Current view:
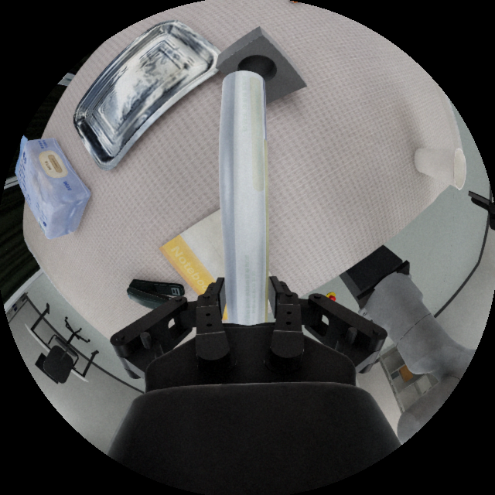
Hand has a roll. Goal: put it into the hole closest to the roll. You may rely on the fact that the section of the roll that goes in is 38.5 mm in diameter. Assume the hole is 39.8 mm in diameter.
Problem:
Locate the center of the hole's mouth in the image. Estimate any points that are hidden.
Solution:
(257, 69)

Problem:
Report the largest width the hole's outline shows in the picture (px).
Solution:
39 px

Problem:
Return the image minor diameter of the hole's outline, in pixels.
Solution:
28 px

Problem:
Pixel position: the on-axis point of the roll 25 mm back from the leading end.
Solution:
(243, 101)

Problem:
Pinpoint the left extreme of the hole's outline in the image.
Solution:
(237, 71)

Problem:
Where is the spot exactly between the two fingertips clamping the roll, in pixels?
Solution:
(247, 289)

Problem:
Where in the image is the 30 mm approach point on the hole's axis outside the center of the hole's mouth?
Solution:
(258, 83)

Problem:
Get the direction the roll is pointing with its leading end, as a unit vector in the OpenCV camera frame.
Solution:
[-0.02, -0.98, -0.19]

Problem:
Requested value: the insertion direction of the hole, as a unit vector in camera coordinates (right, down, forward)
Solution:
[-0.02, -1.00, 0.04]

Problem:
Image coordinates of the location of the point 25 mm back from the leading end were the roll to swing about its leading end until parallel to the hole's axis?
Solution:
(243, 96)

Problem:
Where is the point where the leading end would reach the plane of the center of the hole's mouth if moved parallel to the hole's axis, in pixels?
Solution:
(243, 70)

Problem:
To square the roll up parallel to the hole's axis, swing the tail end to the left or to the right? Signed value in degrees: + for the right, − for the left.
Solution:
1

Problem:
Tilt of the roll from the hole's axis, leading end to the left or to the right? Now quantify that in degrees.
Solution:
Right, 1°

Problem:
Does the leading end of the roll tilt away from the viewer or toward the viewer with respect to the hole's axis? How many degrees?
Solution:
Toward, 14°
